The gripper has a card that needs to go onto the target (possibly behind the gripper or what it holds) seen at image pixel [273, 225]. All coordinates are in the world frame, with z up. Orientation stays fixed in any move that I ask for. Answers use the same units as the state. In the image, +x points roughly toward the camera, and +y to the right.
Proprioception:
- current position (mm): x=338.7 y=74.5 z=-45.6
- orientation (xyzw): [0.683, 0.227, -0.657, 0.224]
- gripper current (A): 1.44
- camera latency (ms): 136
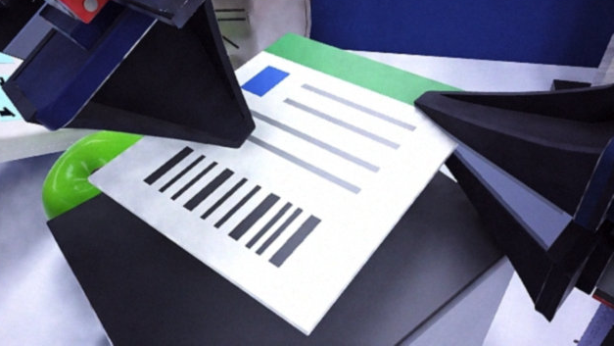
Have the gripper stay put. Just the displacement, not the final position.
x=0.0 y=0.0 z=0.0
